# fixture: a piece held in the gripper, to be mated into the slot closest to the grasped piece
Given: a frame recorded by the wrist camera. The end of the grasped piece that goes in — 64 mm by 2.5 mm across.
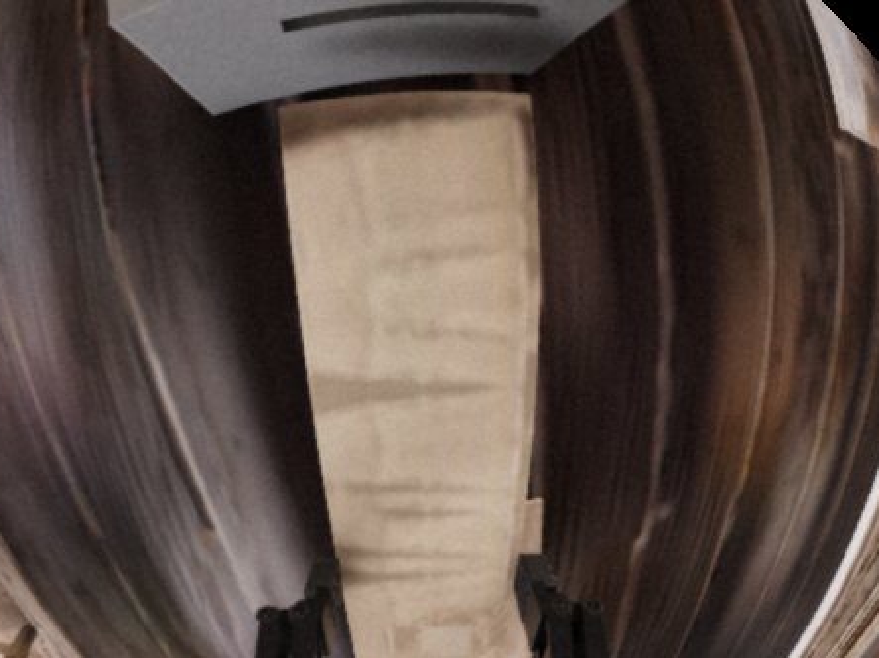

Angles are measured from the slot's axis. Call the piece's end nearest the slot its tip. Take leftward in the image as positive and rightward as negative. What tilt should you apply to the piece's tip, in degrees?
6°
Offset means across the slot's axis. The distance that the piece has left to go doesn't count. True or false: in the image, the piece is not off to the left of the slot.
False
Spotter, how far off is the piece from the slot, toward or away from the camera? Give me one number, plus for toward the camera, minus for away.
-2.9 mm
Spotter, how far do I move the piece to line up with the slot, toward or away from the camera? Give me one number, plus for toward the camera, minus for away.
+2.9 mm
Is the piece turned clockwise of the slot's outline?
No.
